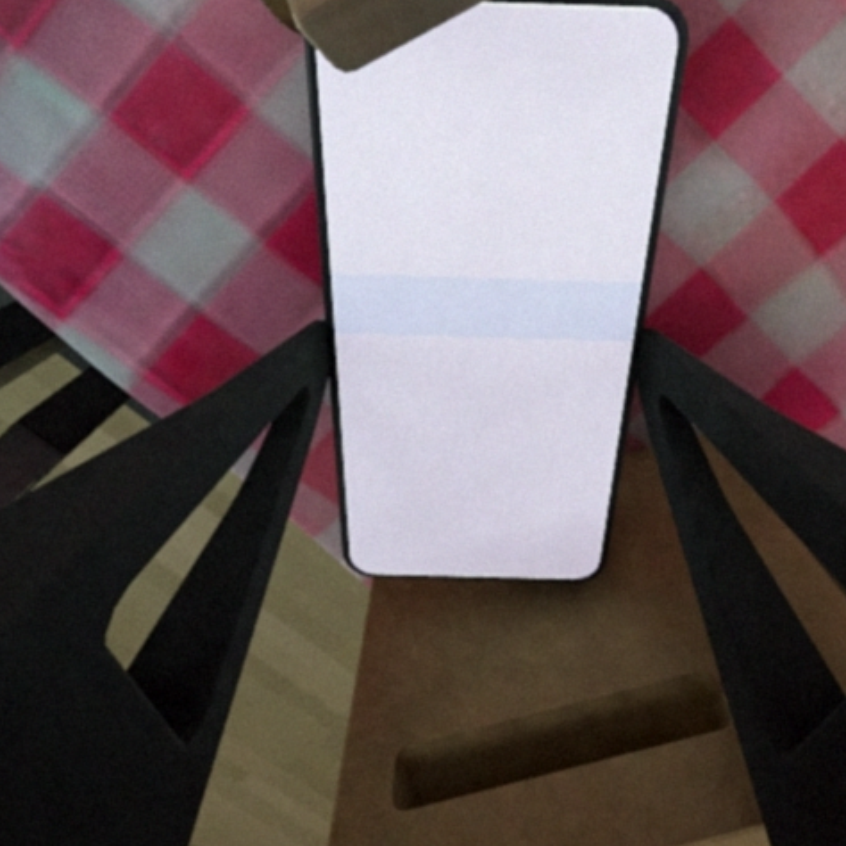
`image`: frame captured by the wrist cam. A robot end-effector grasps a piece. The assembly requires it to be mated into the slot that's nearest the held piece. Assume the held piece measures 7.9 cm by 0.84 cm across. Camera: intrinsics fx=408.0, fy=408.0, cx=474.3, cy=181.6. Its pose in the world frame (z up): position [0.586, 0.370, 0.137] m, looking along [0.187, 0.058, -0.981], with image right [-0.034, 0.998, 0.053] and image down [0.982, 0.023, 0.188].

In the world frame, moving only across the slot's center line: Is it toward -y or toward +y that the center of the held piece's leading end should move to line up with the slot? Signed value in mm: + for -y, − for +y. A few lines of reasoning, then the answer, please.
Move to the right ≈ 8.5 mm, along [-0.26, 0.94, -0.23]
Move away from the viewer ≈ -35.2 mm, along [0.06, -0.22, -0.97]
y: 8.5 × 0.94 + -35.2 × -0.22 = 15.7 mm
Answer: -15.7
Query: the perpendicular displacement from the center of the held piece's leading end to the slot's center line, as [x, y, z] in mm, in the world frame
[-4.4, 15.7, 32.3]
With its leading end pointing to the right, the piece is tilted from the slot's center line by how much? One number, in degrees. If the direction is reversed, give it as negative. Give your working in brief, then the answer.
Leading end at [474, 567]
50 mm back along its center line: [479, 437]
If it were straight, that would be at [432, 432]
The difference has a component of 43.4 px to the right
At about 3.69 px/mm, that's 43.4 / 3.69 = 11.8 mm
Its rear end leans asin(11.8 / 50) = 14° that way, so its leading end points to the left
Answer: -14
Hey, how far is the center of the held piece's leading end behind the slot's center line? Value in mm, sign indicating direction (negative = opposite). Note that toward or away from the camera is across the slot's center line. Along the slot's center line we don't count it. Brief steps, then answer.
Leading end at [474, 567], slot at [558, 737]
Gap along the axis ≈ 10.5 mm
Pushed straight in, it lands at [481, 593]
Its miss has a component of 165.3 px away from the viewer
Scale that way ≈ 4.7 px/mm
Offset = 165.3 / 4.7 = 35.2 mm
Answer: 35.2
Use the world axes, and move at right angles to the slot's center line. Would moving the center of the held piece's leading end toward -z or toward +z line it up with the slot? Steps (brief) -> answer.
Move to the right ≈ 8.5 mm, along [-0.26, 0.94, -0.23]
Move away from the viewer ≈ -35.2 mm, along [0.06, -0.22, -0.97]
z: 8.5 × -0.23 + -35.2 × -0.97 = 32.2 mm
Answer: +z
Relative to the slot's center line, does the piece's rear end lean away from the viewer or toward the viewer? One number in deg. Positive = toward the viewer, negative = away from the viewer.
8
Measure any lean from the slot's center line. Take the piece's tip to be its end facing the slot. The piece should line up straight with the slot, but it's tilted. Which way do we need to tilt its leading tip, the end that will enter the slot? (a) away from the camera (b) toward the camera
b
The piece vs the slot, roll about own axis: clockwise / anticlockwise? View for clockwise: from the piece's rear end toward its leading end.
clockwise
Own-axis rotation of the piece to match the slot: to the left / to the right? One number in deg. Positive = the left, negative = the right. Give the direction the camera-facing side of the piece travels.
-4
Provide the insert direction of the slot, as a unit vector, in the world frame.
[0.96, 0.27, 0.00]
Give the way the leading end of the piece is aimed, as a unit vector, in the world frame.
[1.00, 0.01, -0.07]
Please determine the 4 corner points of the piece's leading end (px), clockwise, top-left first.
[364, 550], [583, 556], [589, 585], [357, 579]
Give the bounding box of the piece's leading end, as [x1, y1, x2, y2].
[357, 550, 589, 585]
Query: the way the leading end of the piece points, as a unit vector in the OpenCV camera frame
[-0.03, 0.97, 0.26]
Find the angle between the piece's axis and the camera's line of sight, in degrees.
32°
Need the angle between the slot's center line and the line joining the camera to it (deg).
25°
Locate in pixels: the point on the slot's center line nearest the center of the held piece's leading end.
[549, 706]
